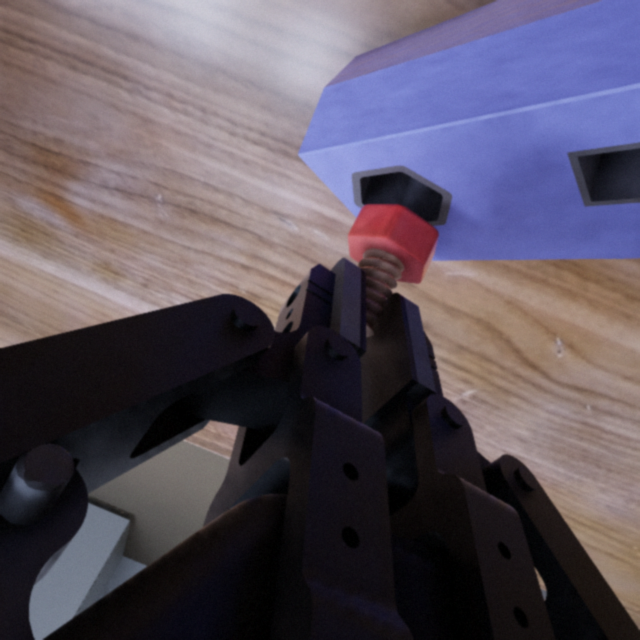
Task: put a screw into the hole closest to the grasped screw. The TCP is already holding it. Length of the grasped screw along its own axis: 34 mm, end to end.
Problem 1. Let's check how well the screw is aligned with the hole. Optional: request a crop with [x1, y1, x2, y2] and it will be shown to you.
[290, 140, 500, 350]
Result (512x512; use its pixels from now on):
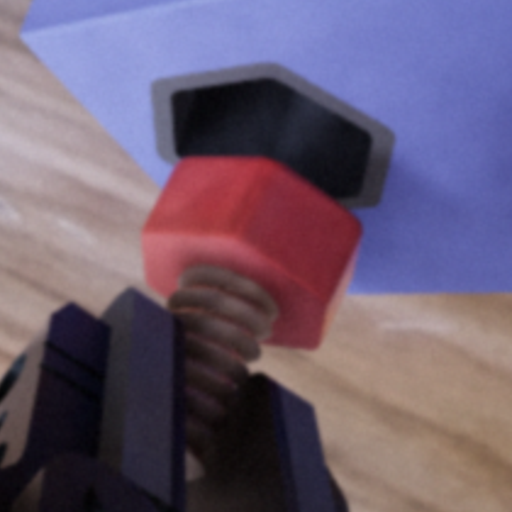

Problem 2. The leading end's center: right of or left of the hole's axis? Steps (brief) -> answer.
Leading end at (272, 208), hole at (268, 145)
Gap along the axis ≈ 7.7 mm
Pushed straight in, it lands at (289, 152)
Its miss has a component of 22.4 px right
Scale that way ≈ 8.53 px/mm
Offset = 22.4 / 8.53 = 2.6 mm
=> Right

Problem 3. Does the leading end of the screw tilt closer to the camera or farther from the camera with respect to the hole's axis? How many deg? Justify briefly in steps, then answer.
Leading end at (272, 208)
20 mm back along its center line: (201, 353)
If it were straight, that would be at (224, 363)
The difference has a component of 0.4 px closer to the camera
At about 3.28 px/mm, that's 0.4 / 3.28 = 0.1 mm
Its tail end leans asin(0.1 / 20) = 0° that way
=> 0°

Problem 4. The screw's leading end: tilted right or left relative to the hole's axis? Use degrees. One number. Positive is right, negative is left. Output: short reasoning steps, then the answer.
Leading end at (272, 208)
20 mm back along its center line: (201, 353)
If it were straight, that would be at (224, 363)
The difference has a component of 24.7 px left
At about 9.0 px/mm, that's 24.7 / 9.0 = 2.7 mm
Its tail end leans asin(2.7 / 20) = 8° that way, so its leading end points right
=> 8
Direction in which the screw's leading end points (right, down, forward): [0.44, -0.86, 0.26]
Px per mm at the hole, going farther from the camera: 4.6
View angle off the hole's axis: 59°
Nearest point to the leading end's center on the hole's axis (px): (250, 202)
